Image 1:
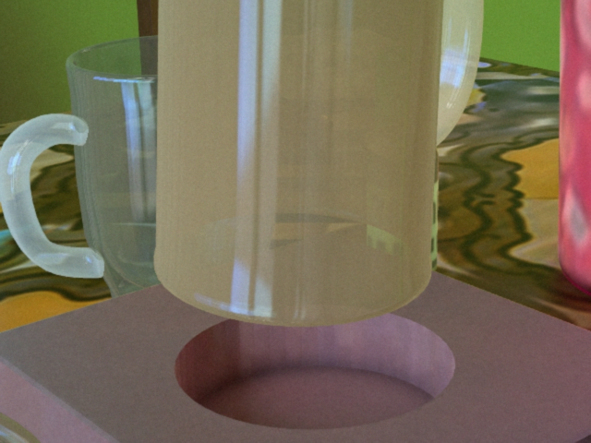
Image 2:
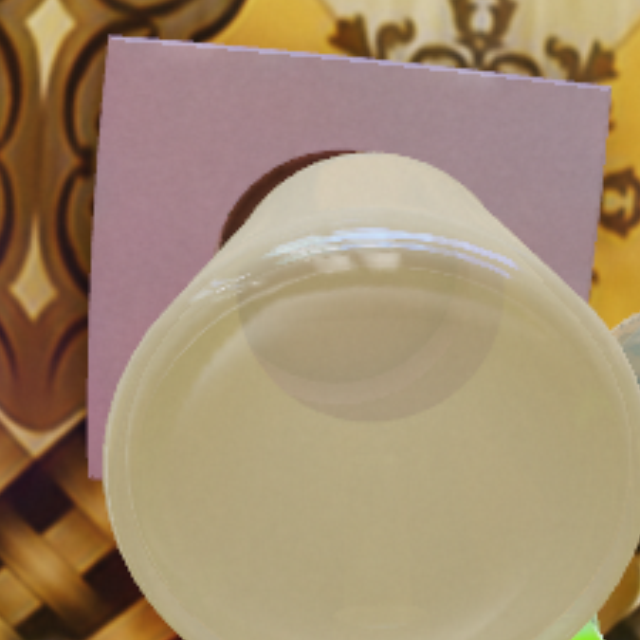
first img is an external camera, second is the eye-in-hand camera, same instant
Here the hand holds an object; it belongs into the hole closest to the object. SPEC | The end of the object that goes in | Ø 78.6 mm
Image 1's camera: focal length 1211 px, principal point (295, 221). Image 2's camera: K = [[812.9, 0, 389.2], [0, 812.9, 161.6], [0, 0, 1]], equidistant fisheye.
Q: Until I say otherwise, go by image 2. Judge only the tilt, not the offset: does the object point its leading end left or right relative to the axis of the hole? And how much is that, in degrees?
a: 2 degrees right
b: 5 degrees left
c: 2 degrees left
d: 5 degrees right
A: d

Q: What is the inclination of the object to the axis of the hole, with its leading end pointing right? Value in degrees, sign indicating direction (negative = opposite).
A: 5

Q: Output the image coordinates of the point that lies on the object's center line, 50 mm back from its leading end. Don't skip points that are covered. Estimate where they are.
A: (372, 344)

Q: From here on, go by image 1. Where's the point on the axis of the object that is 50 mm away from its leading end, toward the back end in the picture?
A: (298, 95)

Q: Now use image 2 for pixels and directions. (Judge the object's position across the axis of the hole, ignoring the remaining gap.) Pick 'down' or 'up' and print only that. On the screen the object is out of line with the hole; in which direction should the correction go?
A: down

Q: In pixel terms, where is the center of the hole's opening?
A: (341, 280)

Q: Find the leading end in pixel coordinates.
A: (370, 295)

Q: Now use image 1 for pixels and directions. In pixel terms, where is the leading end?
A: (292, 263)

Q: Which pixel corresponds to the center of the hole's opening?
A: (314, 360)

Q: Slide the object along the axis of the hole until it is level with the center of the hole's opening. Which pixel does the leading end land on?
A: (295, 355)

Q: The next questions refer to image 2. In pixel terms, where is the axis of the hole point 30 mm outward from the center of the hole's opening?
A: (347, 302)

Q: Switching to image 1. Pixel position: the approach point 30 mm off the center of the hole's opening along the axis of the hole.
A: (312, 264)

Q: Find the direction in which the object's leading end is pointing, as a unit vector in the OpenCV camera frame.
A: [-0.03, 0.92, 0.39]

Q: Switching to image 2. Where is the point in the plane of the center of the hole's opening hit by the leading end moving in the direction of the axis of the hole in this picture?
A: (362, 276)

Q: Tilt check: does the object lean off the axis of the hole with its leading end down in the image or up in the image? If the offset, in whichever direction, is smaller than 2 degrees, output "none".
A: none

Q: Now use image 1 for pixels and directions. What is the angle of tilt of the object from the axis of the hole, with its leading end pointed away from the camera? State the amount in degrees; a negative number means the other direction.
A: 3

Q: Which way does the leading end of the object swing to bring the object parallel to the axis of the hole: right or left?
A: right

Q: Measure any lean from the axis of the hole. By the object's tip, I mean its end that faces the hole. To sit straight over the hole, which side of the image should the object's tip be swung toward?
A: Right
